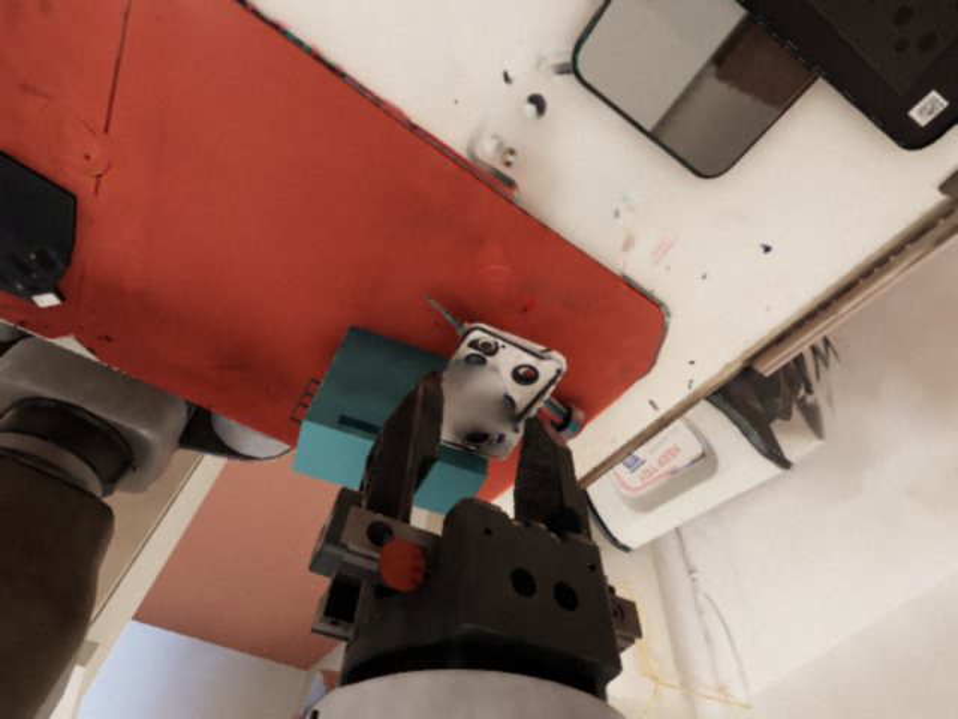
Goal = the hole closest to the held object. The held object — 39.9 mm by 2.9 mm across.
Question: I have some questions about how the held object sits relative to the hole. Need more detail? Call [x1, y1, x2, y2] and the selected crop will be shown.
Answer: [250, 230, 620, 600]
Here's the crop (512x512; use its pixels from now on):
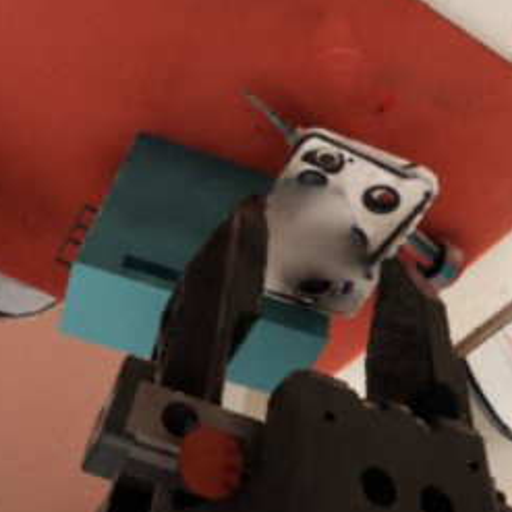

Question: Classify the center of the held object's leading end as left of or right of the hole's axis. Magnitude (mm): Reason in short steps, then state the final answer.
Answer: Leading end at (290, 300), hole at (192, 281)
Gap along the axis ≈ 1.7 mm
Pushed straight in, it lands at (289, 303)
Its miss has a component of 96.9 px right
Scale that way ≈ 3.33 px/mm
Offset = 96.9 / 3.33 = 29.1 mm
Answer: Right, 29.1 mm

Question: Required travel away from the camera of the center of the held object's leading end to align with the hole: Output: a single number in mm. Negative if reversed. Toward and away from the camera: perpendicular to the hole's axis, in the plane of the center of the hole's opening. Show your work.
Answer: Leading end at (290, 300), hole at (192, 281)
Gap along the axis ≈ 1.7 mm
Pushed straight in, it lands at (289, 303)
Its miss has a component of 20.8 px away from the camera
Scale that way ≈ 2.53 px/mm
Offset = 20.8 / 2.53 = 8.2 mm
Answer: -8.2

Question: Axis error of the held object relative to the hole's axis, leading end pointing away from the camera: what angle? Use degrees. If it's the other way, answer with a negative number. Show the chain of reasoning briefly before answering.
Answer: If it were straight, the held object would be seen about 43° from end-on
It's seen about 42° from end-on
Its rear end leans 43 - 42 = 1° towards the camera, so its leading end points away from the camera
Answer: 1

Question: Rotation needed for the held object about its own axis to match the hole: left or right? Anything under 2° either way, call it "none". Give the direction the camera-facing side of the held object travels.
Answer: none

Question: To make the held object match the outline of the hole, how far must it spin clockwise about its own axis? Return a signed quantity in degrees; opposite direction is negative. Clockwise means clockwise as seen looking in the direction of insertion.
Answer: 1
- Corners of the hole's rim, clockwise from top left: (125, 253), (260, 296), (258, 308), (120, 265)
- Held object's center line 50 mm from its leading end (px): (356, 187)
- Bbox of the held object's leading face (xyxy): [234, 279, 345, 320]
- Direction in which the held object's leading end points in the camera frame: [-0.37, 0.70, 0.62]
